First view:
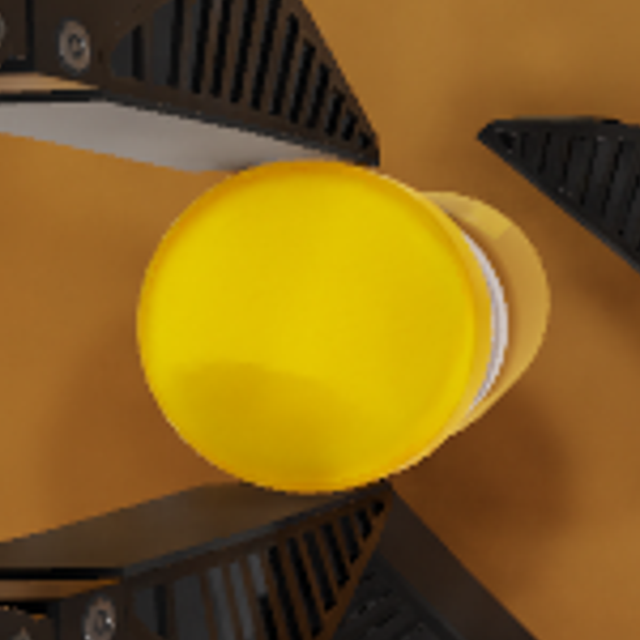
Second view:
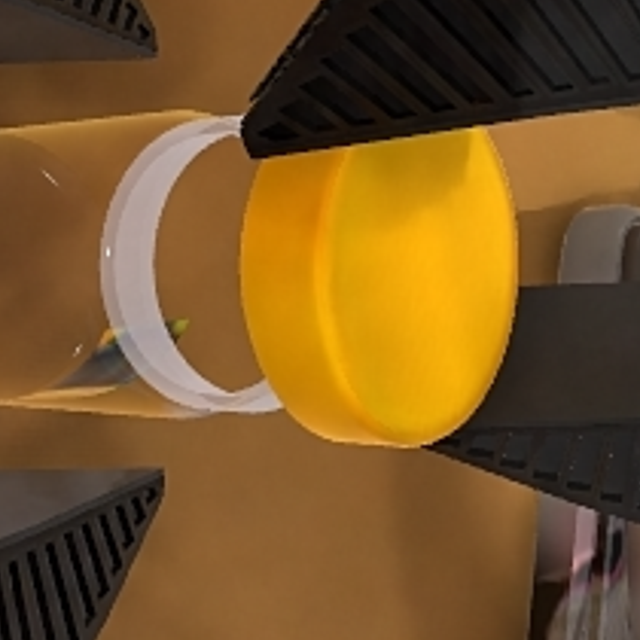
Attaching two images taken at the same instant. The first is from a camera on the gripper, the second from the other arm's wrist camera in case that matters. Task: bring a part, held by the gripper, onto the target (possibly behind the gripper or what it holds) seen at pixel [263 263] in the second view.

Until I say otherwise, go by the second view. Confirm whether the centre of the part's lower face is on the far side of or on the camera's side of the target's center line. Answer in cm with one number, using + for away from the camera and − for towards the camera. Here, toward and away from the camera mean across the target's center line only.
0.23
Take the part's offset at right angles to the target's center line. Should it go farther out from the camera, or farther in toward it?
Farther in toward the camera, 2.3 mm.
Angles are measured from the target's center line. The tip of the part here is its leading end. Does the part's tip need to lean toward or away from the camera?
It needs to lean away from the camera.
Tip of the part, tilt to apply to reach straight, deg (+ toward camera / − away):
-6°
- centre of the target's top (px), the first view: (369, 328)
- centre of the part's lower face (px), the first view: (334, 326)
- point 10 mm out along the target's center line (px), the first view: (353, 334)
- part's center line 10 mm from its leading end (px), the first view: (309, 326)
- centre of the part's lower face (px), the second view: (355, 262)
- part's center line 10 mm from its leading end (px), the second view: (421, 263)
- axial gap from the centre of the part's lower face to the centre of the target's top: 1.40 cm
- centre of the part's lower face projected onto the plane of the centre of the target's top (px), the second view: (277, 263)
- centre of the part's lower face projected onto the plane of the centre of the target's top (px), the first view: (357, 318)
